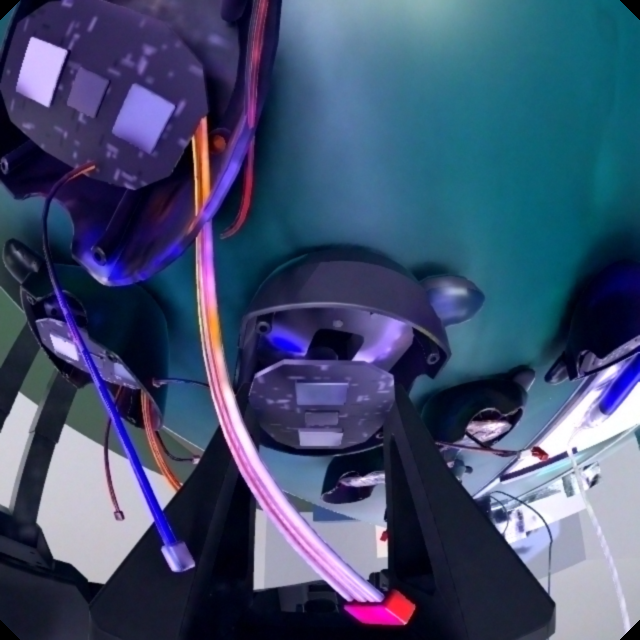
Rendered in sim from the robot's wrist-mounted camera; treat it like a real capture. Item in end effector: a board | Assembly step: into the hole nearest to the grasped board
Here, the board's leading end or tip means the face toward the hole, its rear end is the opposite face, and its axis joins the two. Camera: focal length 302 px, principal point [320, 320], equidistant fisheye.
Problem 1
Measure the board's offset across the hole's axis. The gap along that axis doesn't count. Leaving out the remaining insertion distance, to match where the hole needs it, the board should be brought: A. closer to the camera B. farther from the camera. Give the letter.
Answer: B
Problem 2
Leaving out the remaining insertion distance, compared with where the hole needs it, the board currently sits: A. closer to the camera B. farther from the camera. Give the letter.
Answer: A
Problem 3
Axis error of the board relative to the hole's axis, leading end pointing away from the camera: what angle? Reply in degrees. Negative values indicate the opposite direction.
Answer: -1
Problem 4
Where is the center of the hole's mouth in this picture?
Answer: [334, 346]
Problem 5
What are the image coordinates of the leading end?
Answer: [320, 354]
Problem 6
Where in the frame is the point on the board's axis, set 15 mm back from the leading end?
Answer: [321, 392]
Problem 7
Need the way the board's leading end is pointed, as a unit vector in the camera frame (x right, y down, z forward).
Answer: [-0.01, -0.75, 0.66]
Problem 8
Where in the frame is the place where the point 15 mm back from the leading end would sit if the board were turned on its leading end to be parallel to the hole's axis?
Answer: [321, 391]
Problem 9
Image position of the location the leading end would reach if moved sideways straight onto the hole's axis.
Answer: [336, 373]
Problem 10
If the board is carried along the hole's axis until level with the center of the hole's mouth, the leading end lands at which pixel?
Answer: [320, 327]
